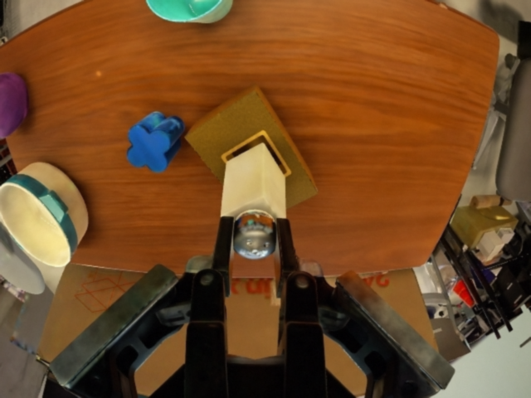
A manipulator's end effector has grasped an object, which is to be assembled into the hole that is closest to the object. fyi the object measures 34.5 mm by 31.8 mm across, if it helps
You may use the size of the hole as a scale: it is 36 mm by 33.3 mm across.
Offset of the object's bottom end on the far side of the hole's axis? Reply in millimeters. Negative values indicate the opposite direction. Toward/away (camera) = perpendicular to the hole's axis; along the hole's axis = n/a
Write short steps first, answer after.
Leading end at (256,169), hole at (256,164)
Gap along the axis ≈ 2.2 mm
Pushed straight in, it lands at (256,168)
Its miss has a component of 3.3 px away from the camera
Scale that way ≈ 1.2 px/mm
Offset = 3.3 / 1.2 = 2.8 mm
=> 2.8
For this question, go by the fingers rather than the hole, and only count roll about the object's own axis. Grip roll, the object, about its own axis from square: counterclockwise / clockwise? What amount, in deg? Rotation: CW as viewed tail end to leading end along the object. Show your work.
Across its leading end, its midline runs from (238,178) to (275,160)
Square in the fingers, that would run from (234,168) to (277,170)
So it's rolled about 34° counterclockwise
=> Counterclockwise, 34°
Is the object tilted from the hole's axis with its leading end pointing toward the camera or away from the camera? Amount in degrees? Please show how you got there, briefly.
Leading end at (256,169)
50 mm back along its center line: (255,214)
If it were straight, that would be at (255,209)
The difference has a component of 4.6 px away from the camera
At about 1.39 px/mm, that's 4.6 / 1.39 = 3.3 mm
Its tail end leans asin(3.3 / 50) = 4° that way, so its leading end points toward the camera
=> Toward, 4°
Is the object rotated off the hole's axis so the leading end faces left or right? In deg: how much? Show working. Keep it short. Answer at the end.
Leading end at (256,169)
50 mm back along its center line: (255,214)
If it were straight, that would be at (255,209)
The difference has a component of 0.1 px left
At about 1.74 px/mm, that's 0.1 / 1.74 = 0.1 mm
Its tail end leans asin(0.1 / 50) = 0° that way
=> 0°
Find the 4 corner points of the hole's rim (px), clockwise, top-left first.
(224,157), (263,134), (287,172), (251,192)
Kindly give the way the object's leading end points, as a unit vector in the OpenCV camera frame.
[-0.02, -0.61, 0.79]
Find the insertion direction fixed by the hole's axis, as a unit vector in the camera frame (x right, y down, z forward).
[-0.02, -0.56, 0.83]
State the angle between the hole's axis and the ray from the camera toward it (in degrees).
26°
